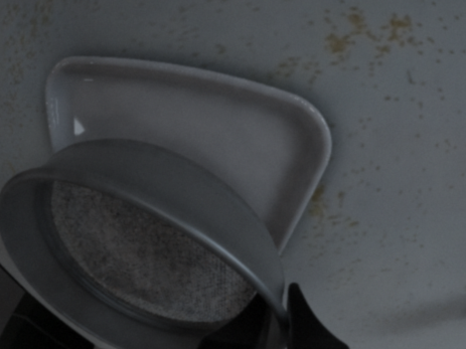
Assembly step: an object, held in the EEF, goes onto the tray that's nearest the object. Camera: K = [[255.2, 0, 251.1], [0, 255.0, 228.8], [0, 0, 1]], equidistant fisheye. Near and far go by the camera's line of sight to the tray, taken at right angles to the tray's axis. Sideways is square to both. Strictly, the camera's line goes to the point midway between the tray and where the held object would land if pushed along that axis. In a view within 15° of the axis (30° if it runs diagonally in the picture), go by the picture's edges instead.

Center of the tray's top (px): [156, 235]
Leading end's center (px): [148, 260]
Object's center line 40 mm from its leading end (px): [126, 305]
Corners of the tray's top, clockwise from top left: [41, 57], [351, 116], [237, 329], [92, 280]
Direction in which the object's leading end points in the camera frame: [0.14, -0.67, 0.73]
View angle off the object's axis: 57.8 deg
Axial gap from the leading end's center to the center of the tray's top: 25 mm
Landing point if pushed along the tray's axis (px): [160, 236]

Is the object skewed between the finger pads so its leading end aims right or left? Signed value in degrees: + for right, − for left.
0.8

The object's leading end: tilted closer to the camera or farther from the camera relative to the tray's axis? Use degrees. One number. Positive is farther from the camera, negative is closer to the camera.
0.9
